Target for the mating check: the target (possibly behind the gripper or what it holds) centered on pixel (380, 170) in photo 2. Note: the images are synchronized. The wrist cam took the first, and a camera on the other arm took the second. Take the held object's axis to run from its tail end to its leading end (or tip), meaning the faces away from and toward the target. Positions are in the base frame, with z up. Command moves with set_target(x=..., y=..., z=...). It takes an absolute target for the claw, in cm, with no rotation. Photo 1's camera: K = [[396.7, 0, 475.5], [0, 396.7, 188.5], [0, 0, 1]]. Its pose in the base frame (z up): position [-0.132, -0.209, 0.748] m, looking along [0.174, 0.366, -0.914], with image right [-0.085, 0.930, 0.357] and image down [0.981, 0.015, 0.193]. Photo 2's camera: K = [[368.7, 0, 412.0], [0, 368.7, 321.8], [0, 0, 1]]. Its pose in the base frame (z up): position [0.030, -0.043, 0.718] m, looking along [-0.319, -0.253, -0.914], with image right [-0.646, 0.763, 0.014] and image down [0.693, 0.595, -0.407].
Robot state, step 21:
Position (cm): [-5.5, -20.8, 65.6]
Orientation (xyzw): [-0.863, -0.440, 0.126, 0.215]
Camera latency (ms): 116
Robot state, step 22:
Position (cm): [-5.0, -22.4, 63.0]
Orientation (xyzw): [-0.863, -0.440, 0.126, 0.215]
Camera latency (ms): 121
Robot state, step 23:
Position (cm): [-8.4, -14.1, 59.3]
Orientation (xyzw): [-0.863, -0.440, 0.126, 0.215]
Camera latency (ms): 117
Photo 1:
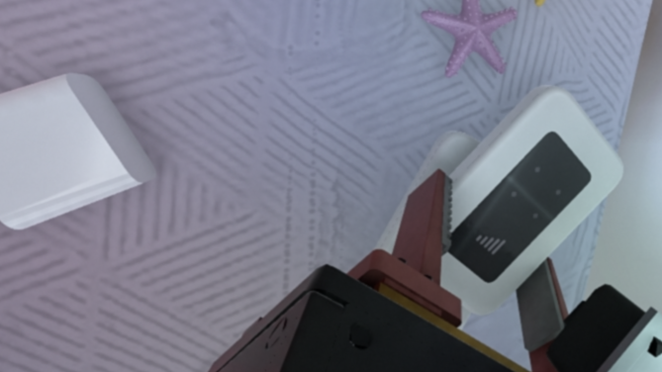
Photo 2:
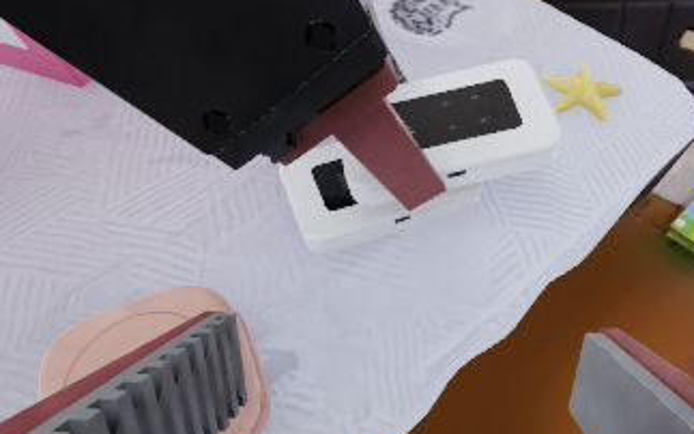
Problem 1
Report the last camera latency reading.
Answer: 117 ms
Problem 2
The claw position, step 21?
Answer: [-5.5, -20.8, 65.6]
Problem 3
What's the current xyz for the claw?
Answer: [-8.4, -14.1, 59.3]
